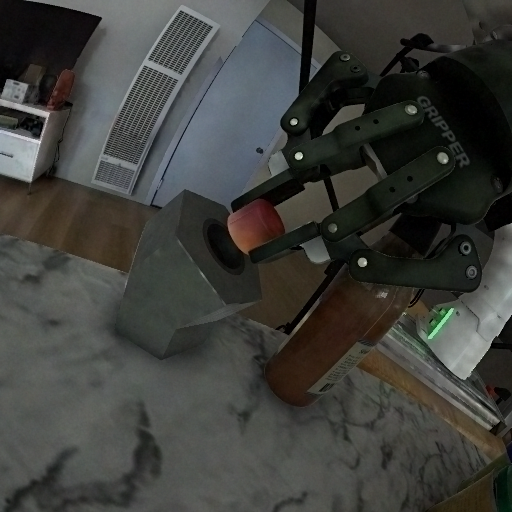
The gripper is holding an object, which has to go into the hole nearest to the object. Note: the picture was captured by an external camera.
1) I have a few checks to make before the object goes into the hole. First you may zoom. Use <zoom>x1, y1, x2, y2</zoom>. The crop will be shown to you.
<zoom>180, 180, 290, 290</zoom>
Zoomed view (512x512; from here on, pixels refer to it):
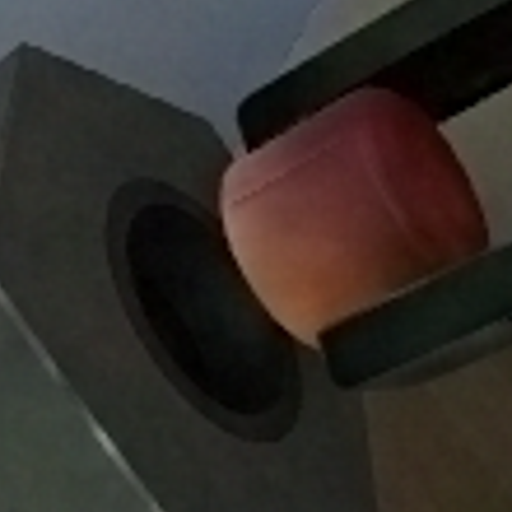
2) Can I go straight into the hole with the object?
Not yet. Tilt the object's back end 5 deg to the far side, pivoting on its leading end. Then push it straight in.
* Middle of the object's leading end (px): (292, 253)
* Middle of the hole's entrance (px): (209, 307)
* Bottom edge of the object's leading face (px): (347, 348)
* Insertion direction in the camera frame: [-0.81, 0.45, 0.38]
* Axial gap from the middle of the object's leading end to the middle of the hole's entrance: 12.3 mm
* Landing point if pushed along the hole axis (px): (210, 304)
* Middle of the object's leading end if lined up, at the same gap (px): (291, 256)
